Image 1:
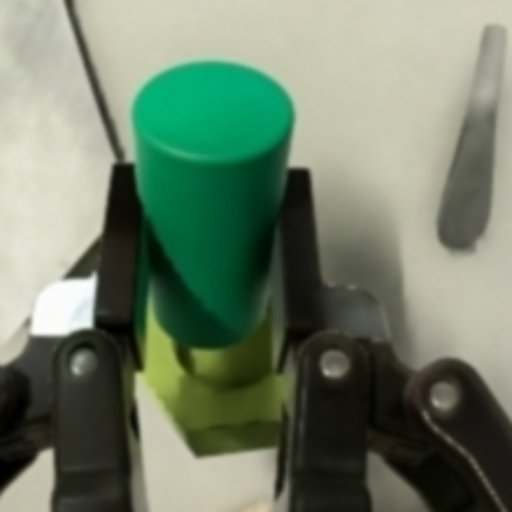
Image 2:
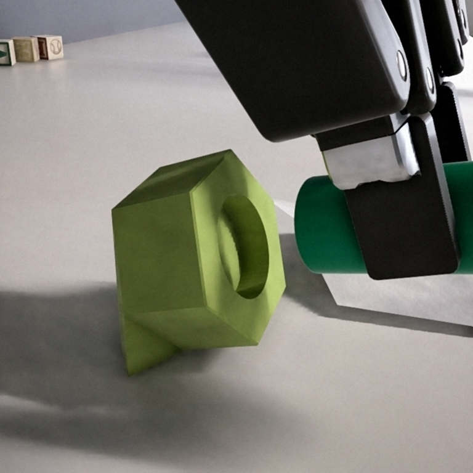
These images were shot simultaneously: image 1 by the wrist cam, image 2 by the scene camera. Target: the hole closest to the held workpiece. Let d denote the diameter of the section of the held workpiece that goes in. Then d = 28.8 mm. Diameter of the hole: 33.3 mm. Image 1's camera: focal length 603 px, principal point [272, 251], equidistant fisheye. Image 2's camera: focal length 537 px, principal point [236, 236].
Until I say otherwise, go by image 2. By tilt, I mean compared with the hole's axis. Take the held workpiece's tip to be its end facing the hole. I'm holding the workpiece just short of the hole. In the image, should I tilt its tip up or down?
Down
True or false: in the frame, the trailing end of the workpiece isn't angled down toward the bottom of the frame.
False
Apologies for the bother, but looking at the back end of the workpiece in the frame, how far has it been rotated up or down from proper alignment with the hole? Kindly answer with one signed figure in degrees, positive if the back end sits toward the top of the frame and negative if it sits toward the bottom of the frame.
-6°
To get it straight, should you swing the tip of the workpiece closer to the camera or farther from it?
closer
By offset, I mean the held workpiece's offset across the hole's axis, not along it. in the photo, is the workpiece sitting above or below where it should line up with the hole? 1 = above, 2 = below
1
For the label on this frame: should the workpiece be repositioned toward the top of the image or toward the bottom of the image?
Bottom
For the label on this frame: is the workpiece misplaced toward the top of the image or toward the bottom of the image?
Top
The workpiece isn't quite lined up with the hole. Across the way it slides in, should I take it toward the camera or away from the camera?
toward
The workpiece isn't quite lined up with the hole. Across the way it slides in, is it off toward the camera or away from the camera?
away
